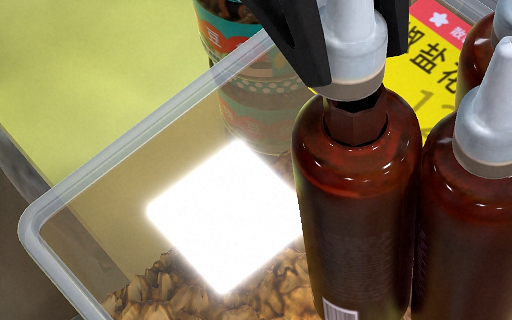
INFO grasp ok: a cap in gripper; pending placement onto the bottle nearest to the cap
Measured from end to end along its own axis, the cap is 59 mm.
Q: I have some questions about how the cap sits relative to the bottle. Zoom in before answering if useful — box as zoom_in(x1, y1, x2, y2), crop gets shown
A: zoom_in(270, 0, 440, 170)
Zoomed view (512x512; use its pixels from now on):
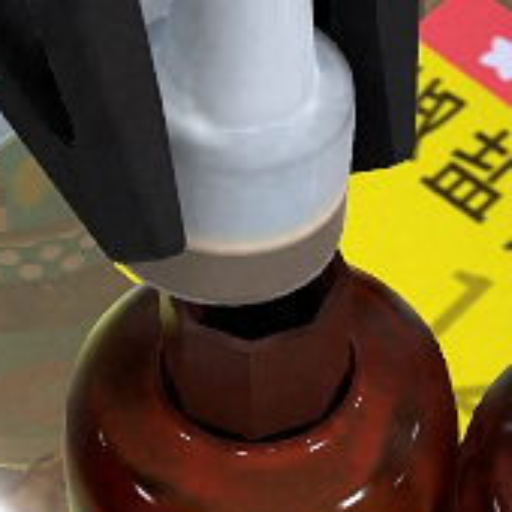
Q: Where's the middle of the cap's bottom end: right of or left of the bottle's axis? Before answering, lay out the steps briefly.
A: Lower end at (220, 218), bottle at (253, 272)
Gap along the axis ≈ 11.0 mm
Pushed straight on, it lands at (223, 275)
Its miss has a component of 30.6 px left
Scale that way ≈ 8.57 px/mm
Offset = 30.6 / 8.57 = 3.6 mm
=> left
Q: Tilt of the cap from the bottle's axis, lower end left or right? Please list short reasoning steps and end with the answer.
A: Lower end at (220, 218)
30 mm back along its center line: (238, 19)
If it were straight, that would be at (213, 45)
The difference has a component of 26.7 px right
At about 9.5 px/mm, that's 26.7 / 9.5 = 2.8 mm
Its upper end leans asin(2.8 / 30) = 5° that way, so its lower end points left
=> left
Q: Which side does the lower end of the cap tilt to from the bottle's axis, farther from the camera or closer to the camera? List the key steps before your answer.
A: If it were straight, the cap would be seen about 37° from end-on
It's seen about 45° from end-on
Its upper end leans 45 - 37 = 8° farther from the camera, so its lower end points closer to the camera
=> closer
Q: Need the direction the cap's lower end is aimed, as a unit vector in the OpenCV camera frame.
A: [0.01, 0.63, 0.77]
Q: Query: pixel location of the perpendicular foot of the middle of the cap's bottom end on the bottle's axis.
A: (252, 215)
